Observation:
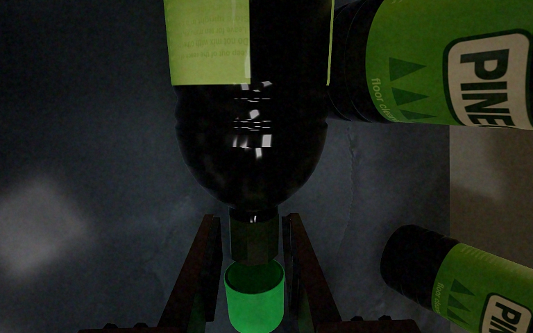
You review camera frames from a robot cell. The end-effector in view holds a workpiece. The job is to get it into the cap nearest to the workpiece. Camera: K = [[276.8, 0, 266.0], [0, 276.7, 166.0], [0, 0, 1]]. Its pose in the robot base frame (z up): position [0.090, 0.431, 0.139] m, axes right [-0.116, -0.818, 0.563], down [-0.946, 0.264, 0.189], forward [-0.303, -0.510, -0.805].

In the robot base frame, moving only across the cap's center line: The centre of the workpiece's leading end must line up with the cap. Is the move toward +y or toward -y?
+y

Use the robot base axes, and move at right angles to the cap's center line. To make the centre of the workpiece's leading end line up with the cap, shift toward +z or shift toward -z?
+z
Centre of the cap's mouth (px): [254, 273]

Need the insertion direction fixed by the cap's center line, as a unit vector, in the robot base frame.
[-1.00, 0.09, -0.01]

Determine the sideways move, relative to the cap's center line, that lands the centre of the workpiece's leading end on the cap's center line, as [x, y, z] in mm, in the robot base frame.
[0.1, 2.0, 2.8]
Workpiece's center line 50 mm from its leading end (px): [252, 154]

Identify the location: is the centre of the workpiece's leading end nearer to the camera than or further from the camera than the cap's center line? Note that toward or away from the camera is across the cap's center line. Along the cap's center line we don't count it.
Further
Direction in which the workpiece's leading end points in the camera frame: [0.00, 0.97, 0.26]
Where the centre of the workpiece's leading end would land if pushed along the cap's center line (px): [254, 268]
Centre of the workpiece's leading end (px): [253, 251]

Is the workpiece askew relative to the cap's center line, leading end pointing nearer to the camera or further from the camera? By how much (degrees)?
0°

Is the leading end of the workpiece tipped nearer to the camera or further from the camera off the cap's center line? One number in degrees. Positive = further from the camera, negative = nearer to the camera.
0

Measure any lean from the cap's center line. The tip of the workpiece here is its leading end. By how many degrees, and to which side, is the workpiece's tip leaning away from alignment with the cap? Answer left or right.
2 degrees, left

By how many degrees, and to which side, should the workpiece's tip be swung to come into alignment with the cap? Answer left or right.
2 degrees, right

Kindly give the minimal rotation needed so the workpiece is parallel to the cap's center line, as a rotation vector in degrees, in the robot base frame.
[0, 1, 2]
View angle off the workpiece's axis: 58°
